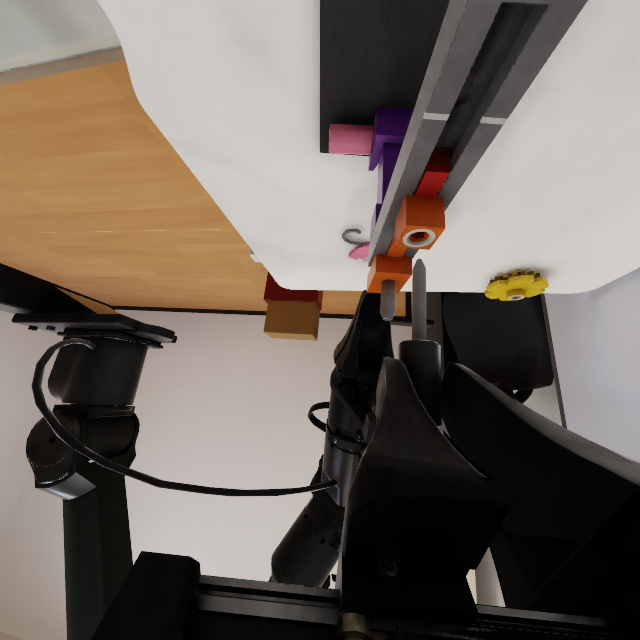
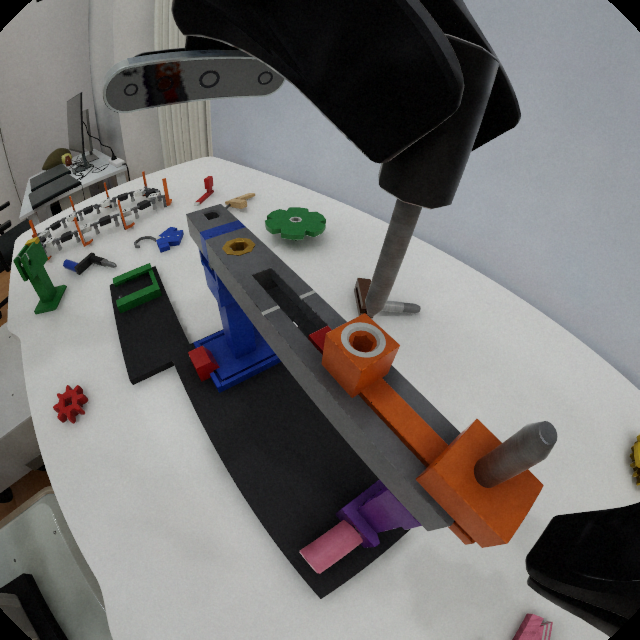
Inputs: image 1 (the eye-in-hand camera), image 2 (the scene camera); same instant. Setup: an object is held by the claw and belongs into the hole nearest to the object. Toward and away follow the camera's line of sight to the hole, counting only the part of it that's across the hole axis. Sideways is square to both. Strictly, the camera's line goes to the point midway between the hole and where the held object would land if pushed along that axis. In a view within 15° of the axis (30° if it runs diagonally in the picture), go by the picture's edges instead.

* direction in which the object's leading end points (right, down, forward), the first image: [0.09, -0.97, 0.22]
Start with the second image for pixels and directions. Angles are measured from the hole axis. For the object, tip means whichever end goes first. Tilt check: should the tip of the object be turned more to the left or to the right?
right
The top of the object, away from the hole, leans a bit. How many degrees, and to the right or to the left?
3° to the right
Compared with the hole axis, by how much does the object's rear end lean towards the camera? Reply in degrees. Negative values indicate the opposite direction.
+2
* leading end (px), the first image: (419, 259)
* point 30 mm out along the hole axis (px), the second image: (384, 263)
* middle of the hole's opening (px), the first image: (418, 238)
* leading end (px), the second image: (370, 314)
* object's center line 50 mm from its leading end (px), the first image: (418, 365)
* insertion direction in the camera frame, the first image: [0.09, -0.95, 0.29]
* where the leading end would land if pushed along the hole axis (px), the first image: (418, 238)
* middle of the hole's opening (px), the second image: (363, 339)
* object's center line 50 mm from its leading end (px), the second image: (425, 150)
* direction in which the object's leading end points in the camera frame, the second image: [-0.12, 0.65, 0.75]
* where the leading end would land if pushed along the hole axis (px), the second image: (363, 339)
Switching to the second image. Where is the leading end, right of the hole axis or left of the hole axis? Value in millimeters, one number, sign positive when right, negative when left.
+0.1
